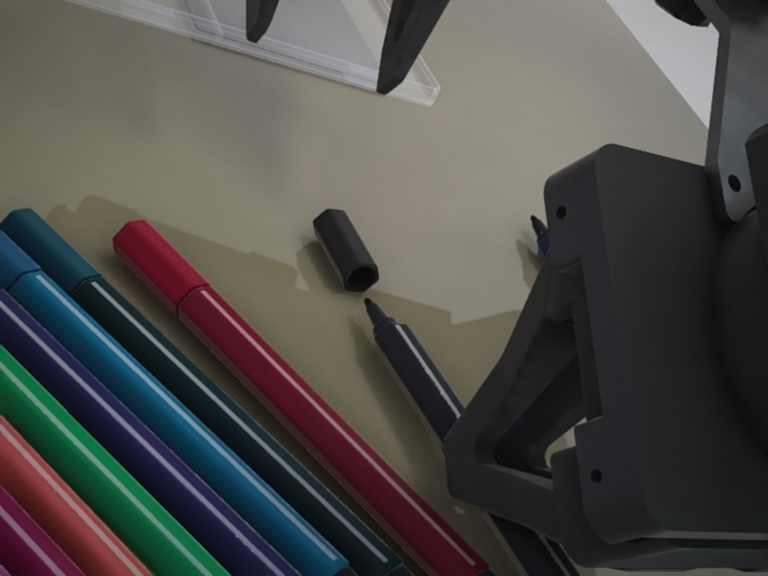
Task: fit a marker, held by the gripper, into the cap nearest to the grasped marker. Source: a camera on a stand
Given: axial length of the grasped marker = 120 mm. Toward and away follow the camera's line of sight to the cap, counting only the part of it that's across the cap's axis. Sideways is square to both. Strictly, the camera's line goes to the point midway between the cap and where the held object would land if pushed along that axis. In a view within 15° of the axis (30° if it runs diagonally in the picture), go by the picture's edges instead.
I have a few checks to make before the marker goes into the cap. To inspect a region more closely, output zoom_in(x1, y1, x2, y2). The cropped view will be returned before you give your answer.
zoom_in(280, 240, 430, 390)
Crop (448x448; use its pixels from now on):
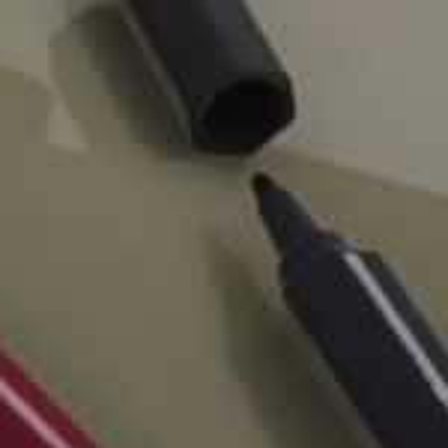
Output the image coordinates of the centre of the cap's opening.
(243, 114)
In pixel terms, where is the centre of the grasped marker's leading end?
(255, 173)
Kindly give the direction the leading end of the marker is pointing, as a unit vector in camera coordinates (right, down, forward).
[-0.40, -0.58, 0.71]
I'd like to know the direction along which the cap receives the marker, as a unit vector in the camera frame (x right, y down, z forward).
[-0.37, -0.63, 0.69]
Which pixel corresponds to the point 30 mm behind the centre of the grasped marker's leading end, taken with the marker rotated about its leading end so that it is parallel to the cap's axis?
(380, 394)
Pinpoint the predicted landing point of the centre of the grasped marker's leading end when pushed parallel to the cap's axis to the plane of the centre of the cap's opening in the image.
(218, 108)
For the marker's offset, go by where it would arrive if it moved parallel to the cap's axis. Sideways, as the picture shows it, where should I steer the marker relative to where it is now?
Further right
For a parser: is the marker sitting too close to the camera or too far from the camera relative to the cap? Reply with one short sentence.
It is too close to the camera.
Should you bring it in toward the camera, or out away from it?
Out away from it
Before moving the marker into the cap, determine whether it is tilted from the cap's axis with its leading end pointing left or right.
Left
